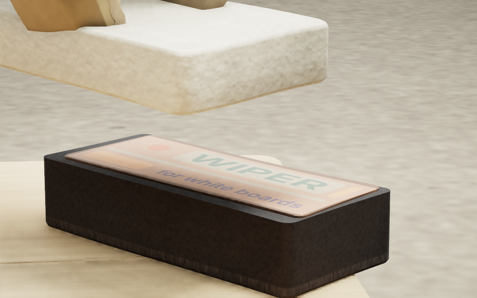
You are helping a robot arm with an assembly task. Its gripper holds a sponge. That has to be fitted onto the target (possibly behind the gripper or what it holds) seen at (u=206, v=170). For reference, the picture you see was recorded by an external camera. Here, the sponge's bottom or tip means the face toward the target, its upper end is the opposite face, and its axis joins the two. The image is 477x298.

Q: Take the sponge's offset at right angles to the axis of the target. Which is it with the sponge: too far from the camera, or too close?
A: Too close to the camera, 24.3 mm.
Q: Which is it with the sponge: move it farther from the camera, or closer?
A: Move it farther from the camera, 24.3 mm.
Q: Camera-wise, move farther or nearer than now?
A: Farther
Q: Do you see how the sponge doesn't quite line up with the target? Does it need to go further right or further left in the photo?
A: It needs to go further right.
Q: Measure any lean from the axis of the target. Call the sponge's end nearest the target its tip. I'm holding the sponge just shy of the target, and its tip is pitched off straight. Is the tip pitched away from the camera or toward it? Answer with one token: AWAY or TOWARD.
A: AWAY
